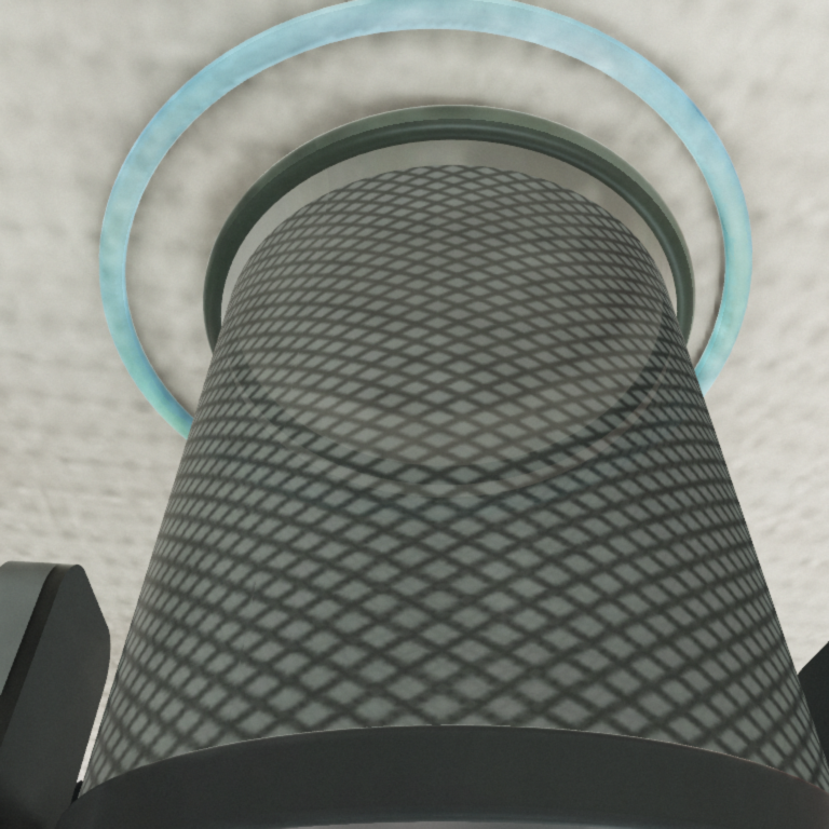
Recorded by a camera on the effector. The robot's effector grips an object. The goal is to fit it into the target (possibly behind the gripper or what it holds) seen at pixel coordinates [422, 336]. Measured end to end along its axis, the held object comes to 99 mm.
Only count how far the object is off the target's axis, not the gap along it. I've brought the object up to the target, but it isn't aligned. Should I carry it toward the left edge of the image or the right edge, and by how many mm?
The left edge, 4.8 mm
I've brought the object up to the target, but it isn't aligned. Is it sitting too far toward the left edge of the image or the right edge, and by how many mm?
The right edge, 4.8 mm
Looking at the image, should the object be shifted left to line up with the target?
Yes
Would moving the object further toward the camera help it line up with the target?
No
